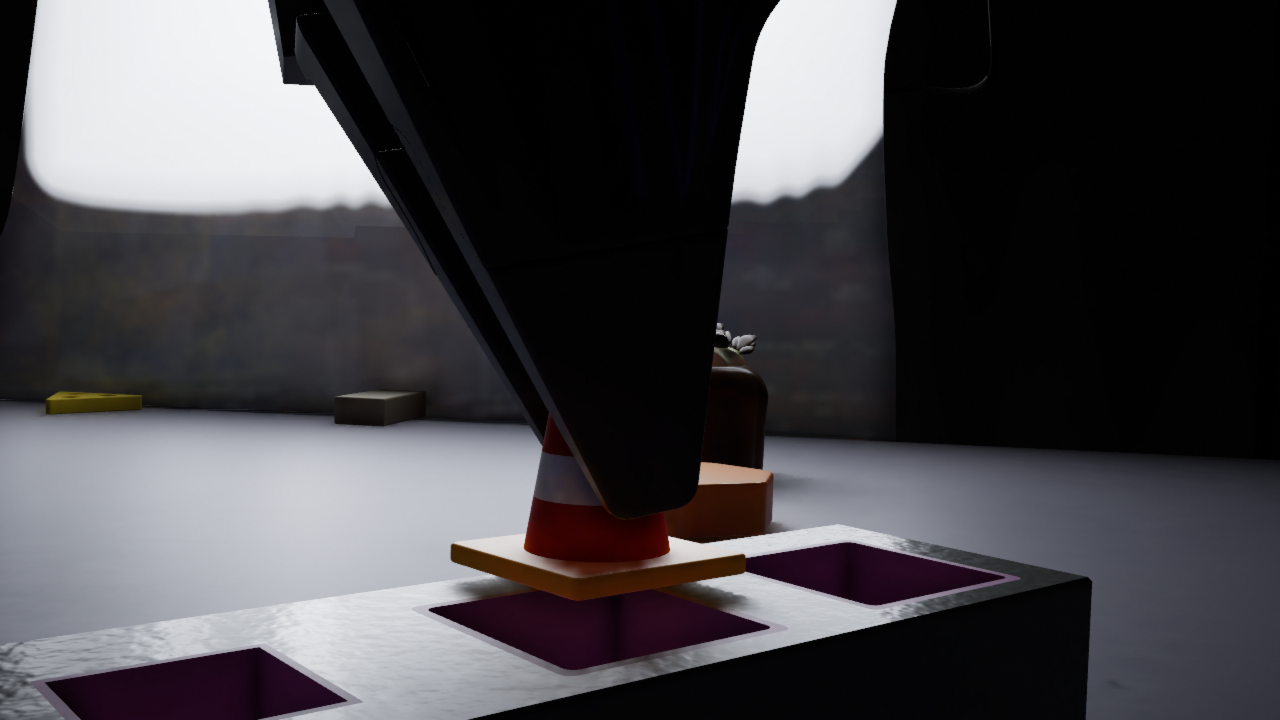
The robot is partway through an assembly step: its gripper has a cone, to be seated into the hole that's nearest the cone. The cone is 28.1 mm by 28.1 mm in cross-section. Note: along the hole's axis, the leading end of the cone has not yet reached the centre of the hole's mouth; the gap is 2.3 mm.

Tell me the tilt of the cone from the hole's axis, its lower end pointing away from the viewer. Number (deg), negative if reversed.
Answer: -1
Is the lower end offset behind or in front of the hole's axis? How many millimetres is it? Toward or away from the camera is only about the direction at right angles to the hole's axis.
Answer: 16.4 mm behind
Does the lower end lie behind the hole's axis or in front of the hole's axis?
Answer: behind
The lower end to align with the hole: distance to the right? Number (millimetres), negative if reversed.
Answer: 0.2
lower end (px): [596, 567]
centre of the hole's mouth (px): [597, 618]
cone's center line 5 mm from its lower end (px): [597, 529]
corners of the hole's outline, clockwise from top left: [424, 608], [617, 578], [774, 627], [570, 671]
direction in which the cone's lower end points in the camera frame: [-0.02, 1.00, 0.03]
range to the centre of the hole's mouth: 14.5 cm
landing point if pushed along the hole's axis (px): [596, 585]
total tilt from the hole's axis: 1 degree
